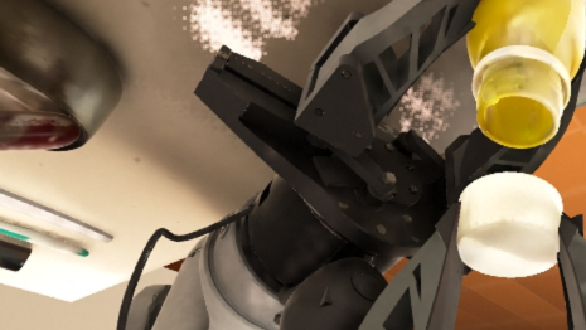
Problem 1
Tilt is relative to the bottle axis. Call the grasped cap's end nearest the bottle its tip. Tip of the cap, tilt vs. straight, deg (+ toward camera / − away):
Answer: -6.6°

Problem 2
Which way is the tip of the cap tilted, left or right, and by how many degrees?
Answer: Left, 3.7 degrees

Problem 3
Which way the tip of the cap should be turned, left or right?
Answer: It should be turned to the right.

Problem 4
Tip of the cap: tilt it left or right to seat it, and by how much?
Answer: Right by 3.7°

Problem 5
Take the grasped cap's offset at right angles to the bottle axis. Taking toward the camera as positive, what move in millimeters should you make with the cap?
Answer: 11.1 mm

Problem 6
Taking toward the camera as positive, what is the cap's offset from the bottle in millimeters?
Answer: -11.1 mm

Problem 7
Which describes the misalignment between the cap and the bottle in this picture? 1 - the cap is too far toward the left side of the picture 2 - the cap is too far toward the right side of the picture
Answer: 2
